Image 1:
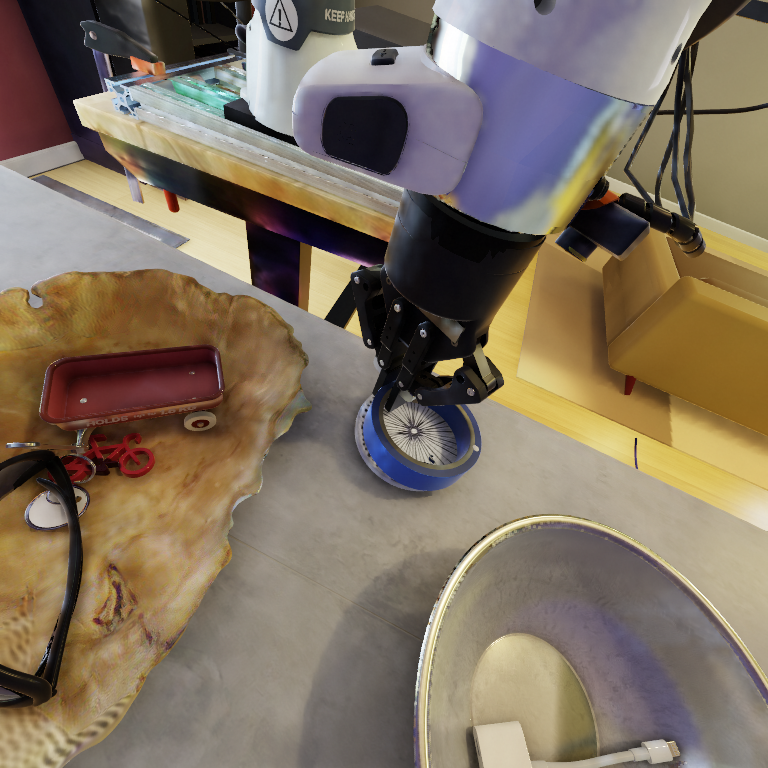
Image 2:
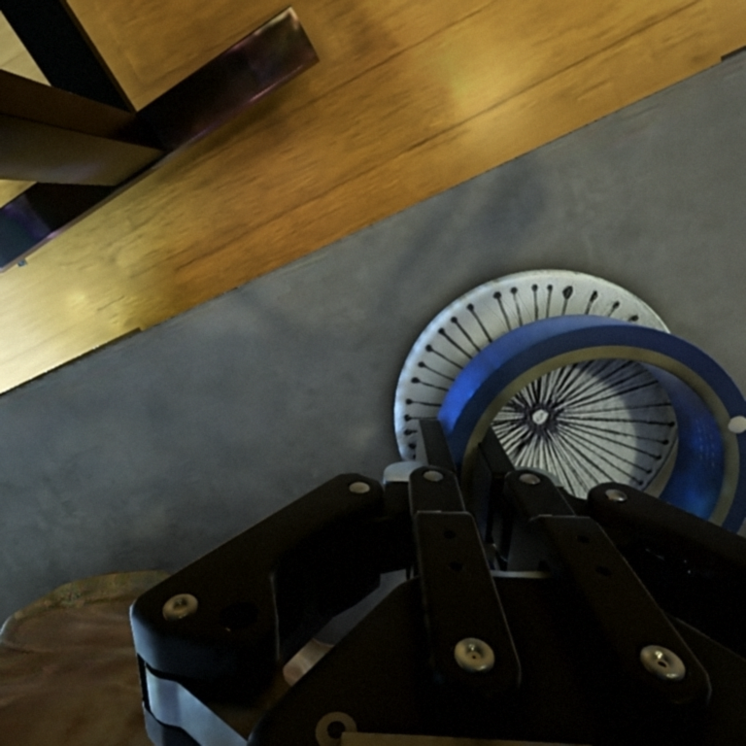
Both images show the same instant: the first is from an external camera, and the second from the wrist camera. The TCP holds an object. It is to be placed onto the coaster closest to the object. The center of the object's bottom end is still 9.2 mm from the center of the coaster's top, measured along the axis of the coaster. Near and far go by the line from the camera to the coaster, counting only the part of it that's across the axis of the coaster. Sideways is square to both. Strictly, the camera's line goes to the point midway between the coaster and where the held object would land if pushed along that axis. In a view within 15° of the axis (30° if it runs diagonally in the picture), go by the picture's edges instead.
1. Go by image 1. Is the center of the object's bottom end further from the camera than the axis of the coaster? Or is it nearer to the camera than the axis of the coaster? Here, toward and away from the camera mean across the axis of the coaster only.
Nearer

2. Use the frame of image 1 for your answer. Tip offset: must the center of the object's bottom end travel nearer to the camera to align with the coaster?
No

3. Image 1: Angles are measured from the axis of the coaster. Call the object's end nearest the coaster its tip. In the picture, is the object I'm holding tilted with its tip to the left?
Yes

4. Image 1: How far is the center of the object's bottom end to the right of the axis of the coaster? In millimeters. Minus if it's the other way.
5.2

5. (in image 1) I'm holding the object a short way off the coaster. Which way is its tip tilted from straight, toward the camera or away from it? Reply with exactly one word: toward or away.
toward

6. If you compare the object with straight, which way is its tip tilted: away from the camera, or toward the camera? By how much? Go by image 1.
Toward the camera, 4.9 degrees
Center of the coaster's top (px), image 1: [413, 431]
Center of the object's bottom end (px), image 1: [416, 437]
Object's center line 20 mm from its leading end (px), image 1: [426, 425]
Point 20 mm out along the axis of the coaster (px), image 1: [420, 419]
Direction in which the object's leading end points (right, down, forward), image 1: [-0.30, 0.62, 0.72]
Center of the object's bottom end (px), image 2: [568, 450]
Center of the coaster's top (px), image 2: [539, 418]
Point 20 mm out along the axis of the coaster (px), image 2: [557, 442]
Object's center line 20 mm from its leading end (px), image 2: [592, 473]
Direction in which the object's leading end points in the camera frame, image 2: [0.01, -0.21, 0.98]
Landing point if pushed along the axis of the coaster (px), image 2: [559, 438]
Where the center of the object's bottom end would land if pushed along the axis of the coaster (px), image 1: [413, 442]

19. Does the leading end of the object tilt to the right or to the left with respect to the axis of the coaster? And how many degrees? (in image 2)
Left, 1.2 degrees
